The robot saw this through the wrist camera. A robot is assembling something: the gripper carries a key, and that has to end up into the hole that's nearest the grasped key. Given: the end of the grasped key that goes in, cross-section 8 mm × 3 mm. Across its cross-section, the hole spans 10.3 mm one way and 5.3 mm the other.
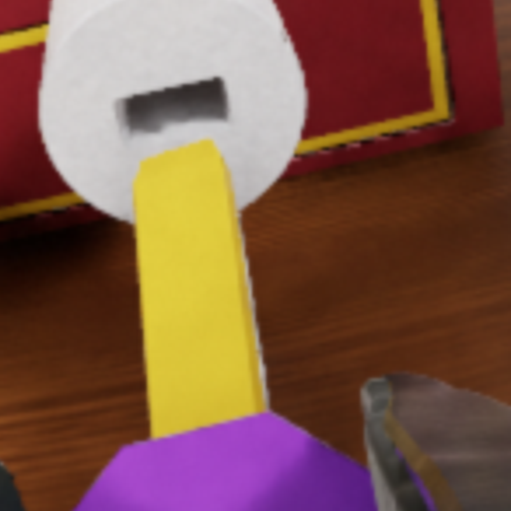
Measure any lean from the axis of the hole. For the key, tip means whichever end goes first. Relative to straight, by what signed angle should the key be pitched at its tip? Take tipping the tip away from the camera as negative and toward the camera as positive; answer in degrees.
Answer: -22.9°

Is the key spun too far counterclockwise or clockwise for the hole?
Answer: Counterclockwise

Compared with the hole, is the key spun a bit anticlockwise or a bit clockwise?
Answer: anticlockwise
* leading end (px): (178, 151)
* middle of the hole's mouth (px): (173, 113)
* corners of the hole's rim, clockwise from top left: (111, 99), (223, 75), (234, 127), (124, 151)
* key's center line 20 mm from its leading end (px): (201, 355)
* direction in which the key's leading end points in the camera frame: [-0.05, -0.73, 0.68]
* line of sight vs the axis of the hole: 25.3°
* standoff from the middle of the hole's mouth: 7 mm
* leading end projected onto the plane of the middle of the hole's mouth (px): (173, 117)
